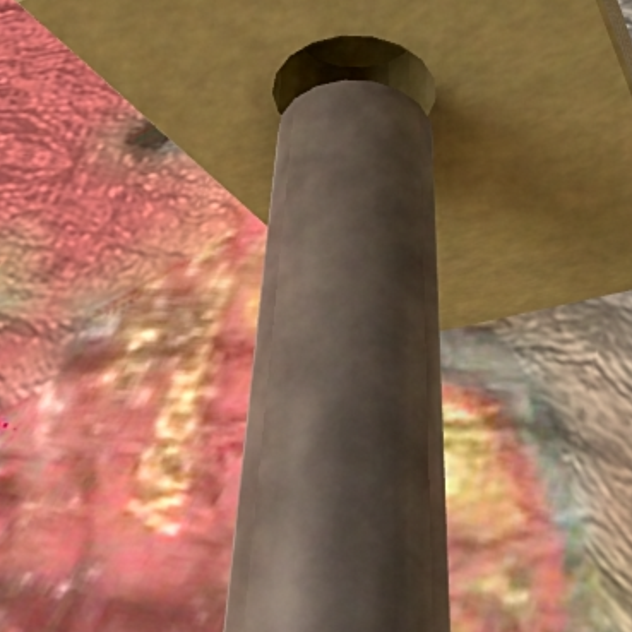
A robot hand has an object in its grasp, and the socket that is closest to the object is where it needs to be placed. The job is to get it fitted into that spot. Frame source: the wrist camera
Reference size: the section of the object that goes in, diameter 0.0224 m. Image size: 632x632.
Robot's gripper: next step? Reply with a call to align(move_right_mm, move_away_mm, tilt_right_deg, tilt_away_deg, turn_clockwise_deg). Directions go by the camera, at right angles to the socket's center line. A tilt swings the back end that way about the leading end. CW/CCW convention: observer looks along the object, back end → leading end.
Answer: align(-0.3, -3.1, 1, 4, 0)
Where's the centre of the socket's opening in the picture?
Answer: [354, 95]
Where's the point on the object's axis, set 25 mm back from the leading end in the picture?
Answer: [350, 282]
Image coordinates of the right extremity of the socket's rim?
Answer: [436, 96]
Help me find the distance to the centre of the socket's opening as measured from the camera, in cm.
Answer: 12.4 cm
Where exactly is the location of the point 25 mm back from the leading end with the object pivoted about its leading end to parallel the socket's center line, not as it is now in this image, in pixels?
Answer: [353, 288]
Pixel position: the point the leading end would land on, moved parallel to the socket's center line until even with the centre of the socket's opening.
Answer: [355, 109]
